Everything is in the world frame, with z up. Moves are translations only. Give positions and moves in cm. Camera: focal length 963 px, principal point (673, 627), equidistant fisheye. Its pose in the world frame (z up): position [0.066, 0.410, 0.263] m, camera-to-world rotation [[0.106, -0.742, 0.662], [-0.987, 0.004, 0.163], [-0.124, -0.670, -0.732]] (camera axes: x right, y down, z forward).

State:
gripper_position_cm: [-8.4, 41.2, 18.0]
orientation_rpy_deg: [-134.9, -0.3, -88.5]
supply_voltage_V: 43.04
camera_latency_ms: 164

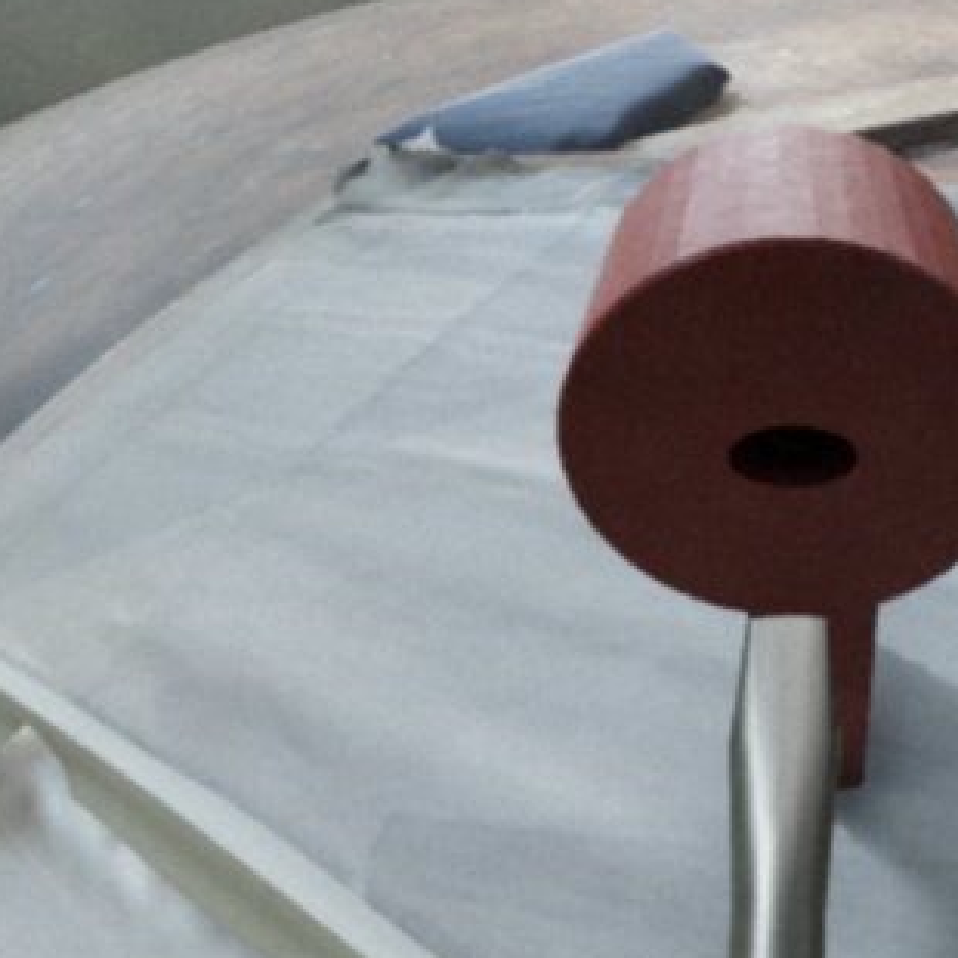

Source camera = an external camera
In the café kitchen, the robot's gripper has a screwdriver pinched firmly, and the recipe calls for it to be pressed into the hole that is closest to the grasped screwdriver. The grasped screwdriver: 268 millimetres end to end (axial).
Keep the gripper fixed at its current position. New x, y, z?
[-8.4, 41.2, 18.0]
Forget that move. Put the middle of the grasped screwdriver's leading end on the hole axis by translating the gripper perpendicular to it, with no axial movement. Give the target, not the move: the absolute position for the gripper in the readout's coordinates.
[-8.4, 41.1, 18.6]
